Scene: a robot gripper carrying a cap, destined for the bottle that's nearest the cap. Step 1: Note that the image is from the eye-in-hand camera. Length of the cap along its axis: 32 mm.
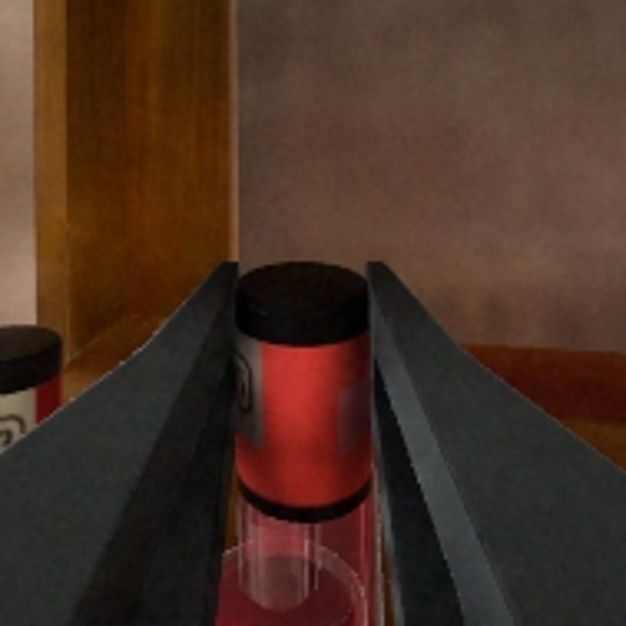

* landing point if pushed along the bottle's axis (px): [304, 504]
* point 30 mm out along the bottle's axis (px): [276, 315]
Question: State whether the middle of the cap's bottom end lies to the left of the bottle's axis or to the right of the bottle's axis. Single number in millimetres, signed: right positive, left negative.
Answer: 4.2
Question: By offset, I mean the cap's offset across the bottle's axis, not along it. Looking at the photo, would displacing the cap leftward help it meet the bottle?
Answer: Yes
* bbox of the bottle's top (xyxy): [237, 481, 318, 529]
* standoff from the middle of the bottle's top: 4.5 mm
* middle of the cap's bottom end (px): [304, 475]
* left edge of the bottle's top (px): [237, 503]
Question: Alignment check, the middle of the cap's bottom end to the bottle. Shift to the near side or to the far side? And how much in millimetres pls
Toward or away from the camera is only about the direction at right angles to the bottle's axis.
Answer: far side, 0.1 mm
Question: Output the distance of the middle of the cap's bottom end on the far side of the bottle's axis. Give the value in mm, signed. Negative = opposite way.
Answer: -0.1
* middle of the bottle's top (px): [278, 503]
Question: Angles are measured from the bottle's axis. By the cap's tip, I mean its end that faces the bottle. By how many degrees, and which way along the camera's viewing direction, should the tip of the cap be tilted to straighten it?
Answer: 6° toward the camera
